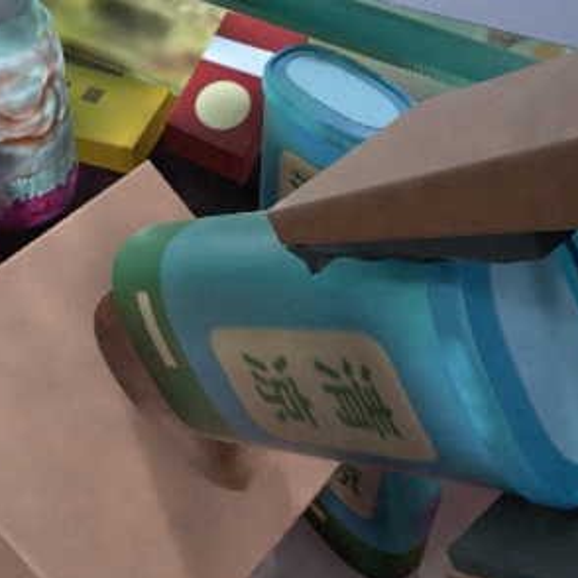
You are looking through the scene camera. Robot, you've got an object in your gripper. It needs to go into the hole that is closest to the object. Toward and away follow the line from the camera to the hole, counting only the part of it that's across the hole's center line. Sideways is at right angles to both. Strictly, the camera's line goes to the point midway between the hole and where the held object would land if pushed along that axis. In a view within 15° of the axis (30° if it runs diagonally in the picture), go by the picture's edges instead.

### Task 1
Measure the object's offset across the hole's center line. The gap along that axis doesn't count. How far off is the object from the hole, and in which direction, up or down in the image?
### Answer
7.1 mm up
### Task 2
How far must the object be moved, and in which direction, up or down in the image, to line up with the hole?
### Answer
7.1 mm down
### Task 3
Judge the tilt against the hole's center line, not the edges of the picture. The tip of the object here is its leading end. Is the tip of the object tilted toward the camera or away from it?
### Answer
away
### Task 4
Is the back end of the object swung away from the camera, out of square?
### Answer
No
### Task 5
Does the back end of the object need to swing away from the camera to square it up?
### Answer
Yes
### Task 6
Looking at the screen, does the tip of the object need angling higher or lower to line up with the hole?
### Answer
Lower
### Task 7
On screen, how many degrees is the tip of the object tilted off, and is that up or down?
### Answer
19°, up
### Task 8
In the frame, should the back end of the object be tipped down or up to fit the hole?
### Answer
up
